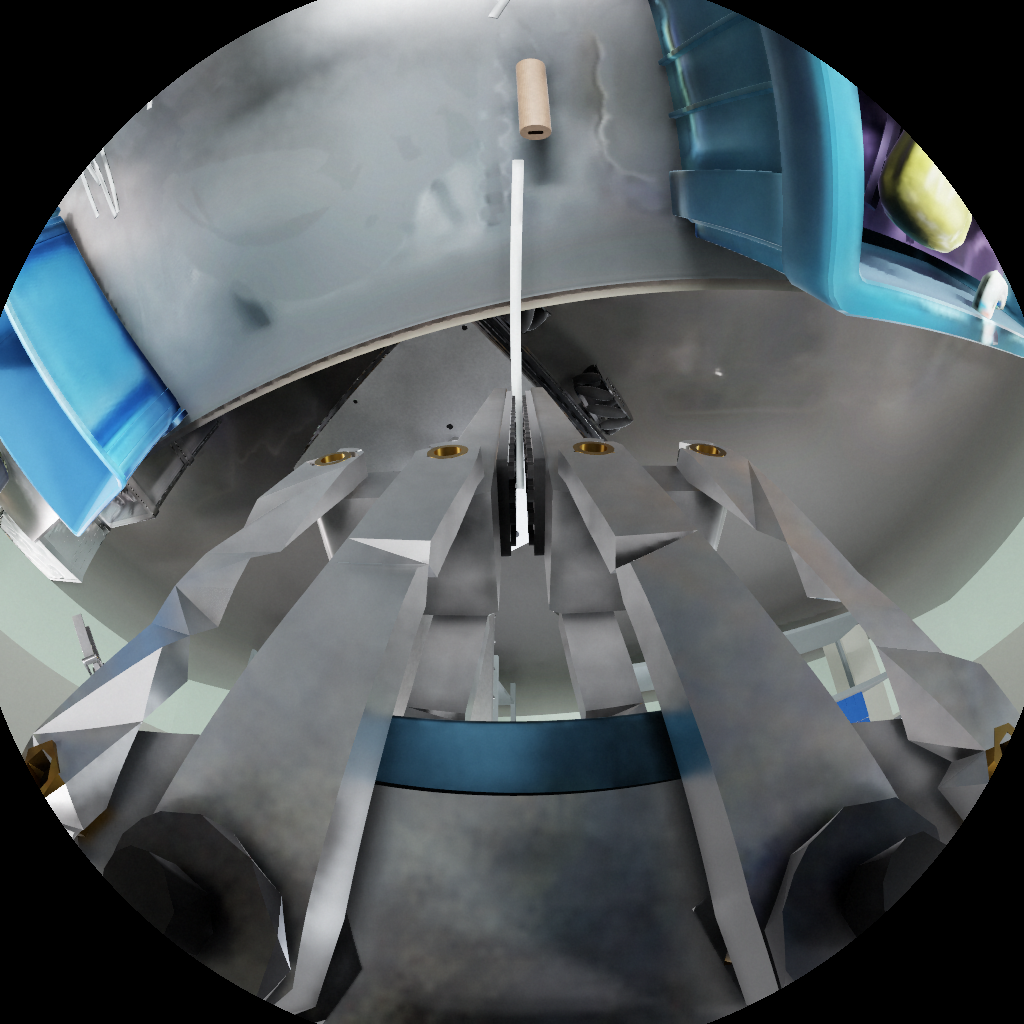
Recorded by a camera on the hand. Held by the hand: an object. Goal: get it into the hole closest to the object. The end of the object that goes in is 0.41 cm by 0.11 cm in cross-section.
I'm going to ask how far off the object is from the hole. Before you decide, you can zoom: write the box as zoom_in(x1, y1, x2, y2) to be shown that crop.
zoom_in(420, 100, 590, 270)
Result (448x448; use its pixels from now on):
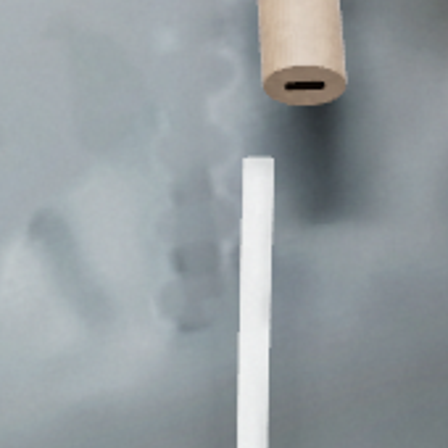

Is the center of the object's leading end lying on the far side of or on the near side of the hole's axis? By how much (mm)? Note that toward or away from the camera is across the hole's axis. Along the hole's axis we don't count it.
4.8 mm to the near side

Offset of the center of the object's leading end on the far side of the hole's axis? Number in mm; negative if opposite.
-4.8

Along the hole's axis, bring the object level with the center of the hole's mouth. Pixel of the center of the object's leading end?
(254, 67)

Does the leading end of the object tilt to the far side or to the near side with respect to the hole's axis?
near side

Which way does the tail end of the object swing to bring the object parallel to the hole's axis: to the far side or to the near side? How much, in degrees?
16 degrees to the near side

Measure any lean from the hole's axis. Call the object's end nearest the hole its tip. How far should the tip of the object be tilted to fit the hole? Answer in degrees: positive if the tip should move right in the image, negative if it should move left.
-2°

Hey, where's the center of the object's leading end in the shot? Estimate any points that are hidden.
(258, 158)

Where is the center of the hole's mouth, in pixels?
(304, 85)

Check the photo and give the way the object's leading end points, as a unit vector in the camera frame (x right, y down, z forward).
[-0.01, -0.79, -0.61]

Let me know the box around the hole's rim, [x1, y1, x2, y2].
[284, 81, 325, 90]

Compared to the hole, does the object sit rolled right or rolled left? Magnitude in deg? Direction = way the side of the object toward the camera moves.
Can't tell exactly from this view: somewhere between 20 degrees left and 15 degrees right. A closer look or another angle would help.

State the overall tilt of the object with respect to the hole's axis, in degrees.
16
